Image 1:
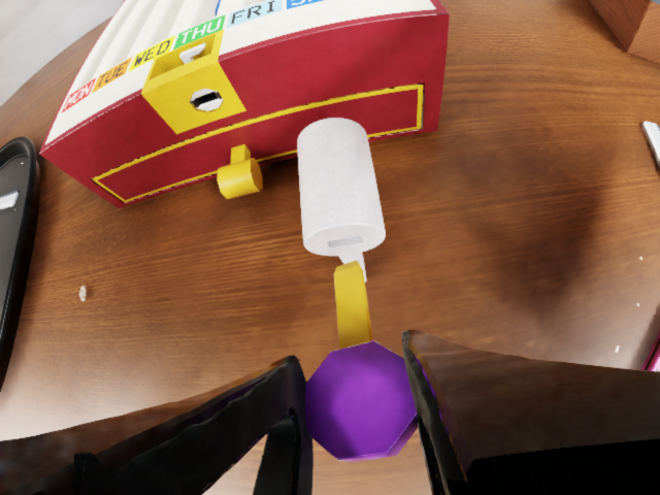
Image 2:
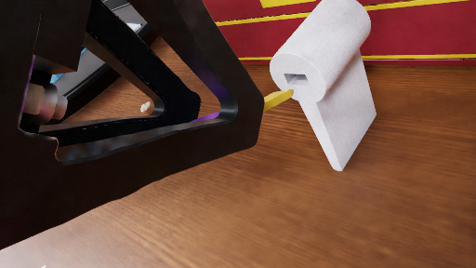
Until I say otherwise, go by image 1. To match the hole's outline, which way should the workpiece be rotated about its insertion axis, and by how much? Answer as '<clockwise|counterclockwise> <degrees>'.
clockwise 12

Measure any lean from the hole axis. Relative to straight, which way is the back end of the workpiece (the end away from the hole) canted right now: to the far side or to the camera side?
Camera side

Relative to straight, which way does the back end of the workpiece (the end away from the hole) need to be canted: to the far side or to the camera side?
Far side

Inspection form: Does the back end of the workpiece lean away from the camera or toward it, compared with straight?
The back end leans 23° toward the camera.

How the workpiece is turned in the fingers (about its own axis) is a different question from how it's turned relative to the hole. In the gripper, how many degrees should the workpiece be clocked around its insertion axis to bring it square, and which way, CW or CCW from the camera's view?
10° CW

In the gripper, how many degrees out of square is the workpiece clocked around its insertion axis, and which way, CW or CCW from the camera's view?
10° CCW
